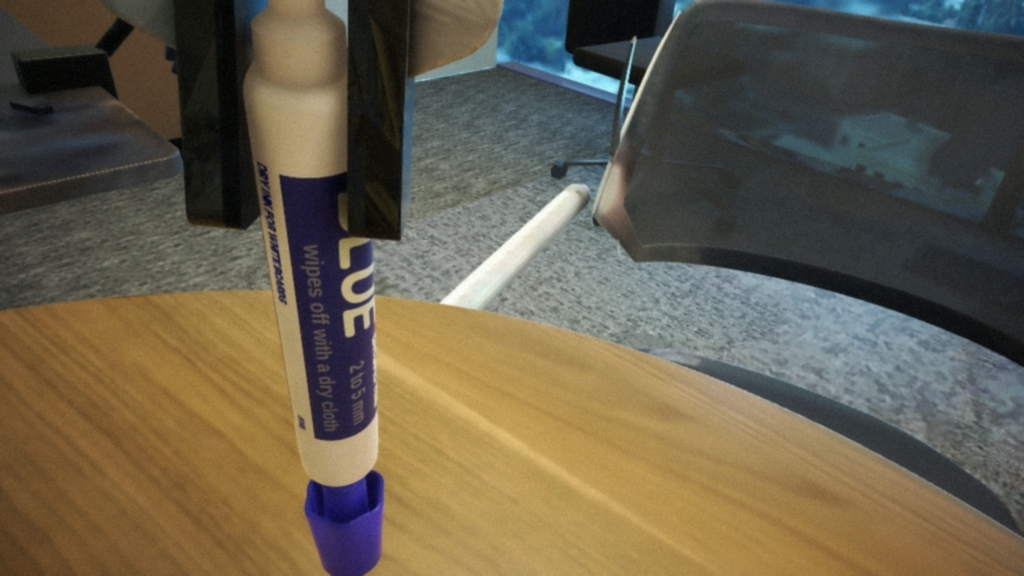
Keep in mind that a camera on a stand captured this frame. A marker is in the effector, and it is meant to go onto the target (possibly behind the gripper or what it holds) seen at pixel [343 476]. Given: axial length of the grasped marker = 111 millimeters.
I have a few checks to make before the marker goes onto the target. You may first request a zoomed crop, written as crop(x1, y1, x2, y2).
crop(220, 310, 480, 570)
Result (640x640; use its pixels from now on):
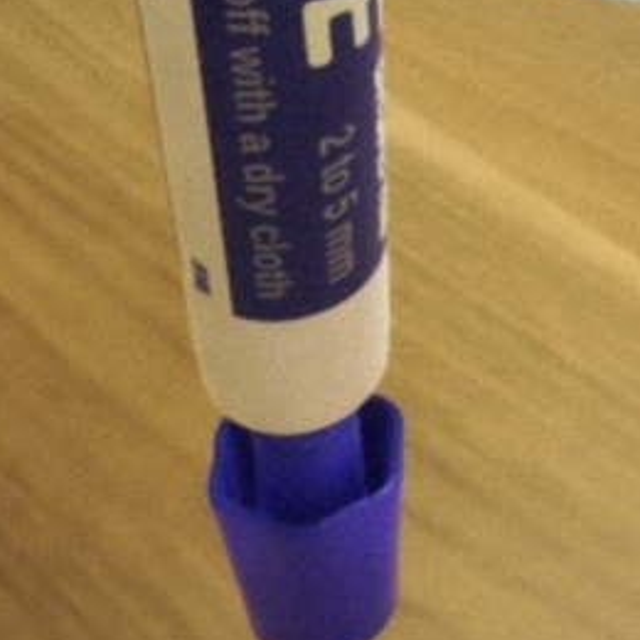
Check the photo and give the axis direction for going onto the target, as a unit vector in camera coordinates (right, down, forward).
[-0.06, 0.84, 0.54]
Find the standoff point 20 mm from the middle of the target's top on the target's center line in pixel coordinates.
(286, 254)
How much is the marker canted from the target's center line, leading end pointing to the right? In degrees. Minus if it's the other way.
-0.4
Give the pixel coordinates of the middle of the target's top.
(303, 409)
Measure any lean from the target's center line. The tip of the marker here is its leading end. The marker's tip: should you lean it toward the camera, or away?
toward
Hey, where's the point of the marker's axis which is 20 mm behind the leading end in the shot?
(282, 219)
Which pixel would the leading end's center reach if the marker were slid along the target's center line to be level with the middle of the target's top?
(301, 412)
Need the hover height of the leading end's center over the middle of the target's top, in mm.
8
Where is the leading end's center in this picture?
(295, 354)
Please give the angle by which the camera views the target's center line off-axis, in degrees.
42.5
